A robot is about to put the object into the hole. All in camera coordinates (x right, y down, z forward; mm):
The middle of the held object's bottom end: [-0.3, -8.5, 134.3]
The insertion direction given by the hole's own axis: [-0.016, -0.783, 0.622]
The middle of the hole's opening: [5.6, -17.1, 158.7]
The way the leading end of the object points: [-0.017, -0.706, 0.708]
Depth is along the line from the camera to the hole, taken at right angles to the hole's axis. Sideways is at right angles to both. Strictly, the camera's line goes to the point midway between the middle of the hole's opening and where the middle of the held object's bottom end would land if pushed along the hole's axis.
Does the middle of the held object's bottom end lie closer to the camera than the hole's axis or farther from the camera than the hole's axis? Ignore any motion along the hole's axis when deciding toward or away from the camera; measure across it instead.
Closer

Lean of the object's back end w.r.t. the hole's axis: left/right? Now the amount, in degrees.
0 degrees

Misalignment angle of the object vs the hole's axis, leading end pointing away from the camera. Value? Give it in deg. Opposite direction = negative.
7

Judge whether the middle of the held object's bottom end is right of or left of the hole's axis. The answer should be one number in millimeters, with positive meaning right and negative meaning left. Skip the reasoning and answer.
-5.7
